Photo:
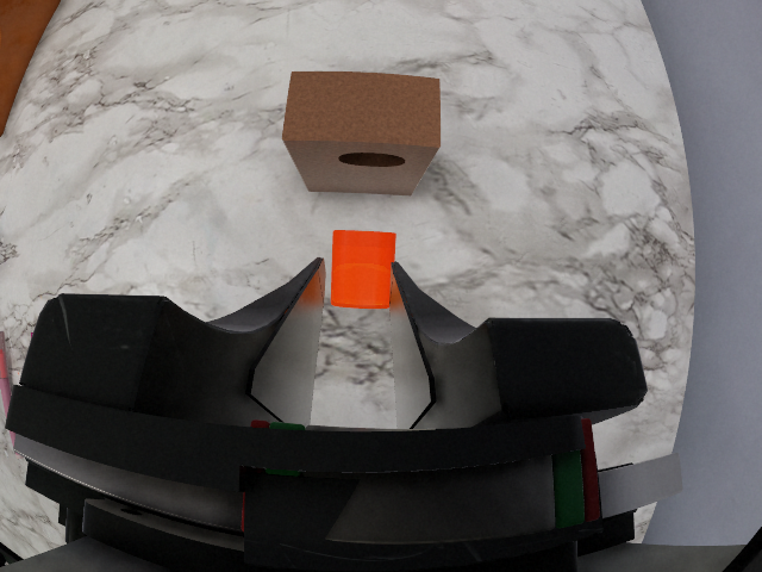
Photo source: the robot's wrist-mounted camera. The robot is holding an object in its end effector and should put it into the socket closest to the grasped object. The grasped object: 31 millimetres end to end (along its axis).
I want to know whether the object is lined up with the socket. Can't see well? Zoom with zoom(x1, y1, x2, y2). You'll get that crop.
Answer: zoom(270, 120, 490, 340)
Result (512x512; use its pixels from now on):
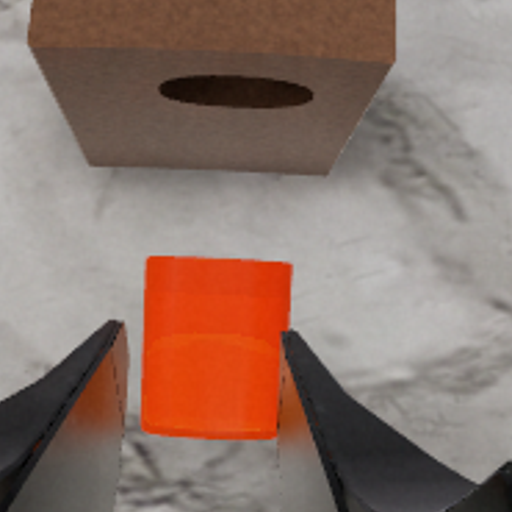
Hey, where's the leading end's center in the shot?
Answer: (219, 259)
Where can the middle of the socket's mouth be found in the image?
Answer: (236, 92)
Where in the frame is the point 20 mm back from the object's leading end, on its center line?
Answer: (214, 372)
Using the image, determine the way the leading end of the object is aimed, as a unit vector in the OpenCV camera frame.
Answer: [0.05, -0.99, -0.11]
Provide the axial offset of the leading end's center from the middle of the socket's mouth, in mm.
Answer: 30
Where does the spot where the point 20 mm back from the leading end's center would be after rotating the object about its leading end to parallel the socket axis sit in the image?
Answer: (214, 373)
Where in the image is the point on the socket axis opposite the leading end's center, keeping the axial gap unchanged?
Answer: (228, 256)
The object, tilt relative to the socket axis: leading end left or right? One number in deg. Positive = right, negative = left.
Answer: 0
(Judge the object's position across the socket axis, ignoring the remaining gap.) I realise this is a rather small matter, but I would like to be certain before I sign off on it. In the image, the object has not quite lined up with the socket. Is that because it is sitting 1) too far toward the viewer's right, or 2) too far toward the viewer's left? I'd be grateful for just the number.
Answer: 2
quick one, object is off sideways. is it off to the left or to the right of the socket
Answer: to the left
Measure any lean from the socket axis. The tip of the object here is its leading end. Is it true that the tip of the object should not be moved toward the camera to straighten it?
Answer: Yes
